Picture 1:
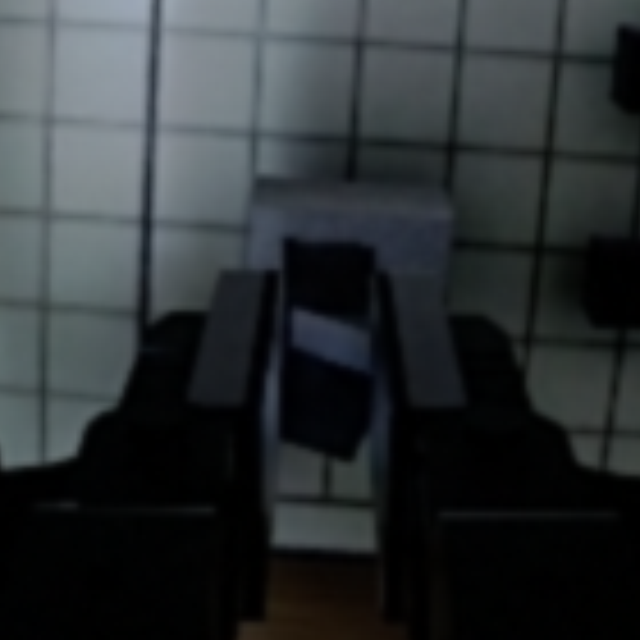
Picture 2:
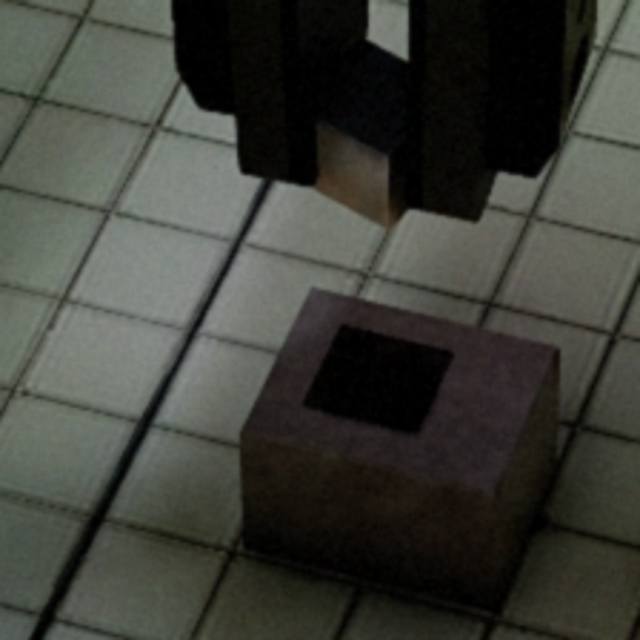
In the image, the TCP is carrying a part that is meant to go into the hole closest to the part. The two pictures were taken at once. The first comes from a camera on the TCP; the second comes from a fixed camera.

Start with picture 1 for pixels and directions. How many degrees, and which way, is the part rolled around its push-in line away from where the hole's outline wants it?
17° clockwise.
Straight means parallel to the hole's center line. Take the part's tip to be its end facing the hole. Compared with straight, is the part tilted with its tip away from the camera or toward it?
It's tilted with its tip toward the camera.
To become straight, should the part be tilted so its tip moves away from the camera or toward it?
It should be tilted so its tip moves away from the camera.
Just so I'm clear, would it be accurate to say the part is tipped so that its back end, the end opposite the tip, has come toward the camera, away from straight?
No
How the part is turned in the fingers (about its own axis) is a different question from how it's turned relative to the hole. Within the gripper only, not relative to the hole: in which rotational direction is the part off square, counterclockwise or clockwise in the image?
Clockwise
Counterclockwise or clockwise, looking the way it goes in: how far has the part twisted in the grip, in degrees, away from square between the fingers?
clockwise, 20 degrees
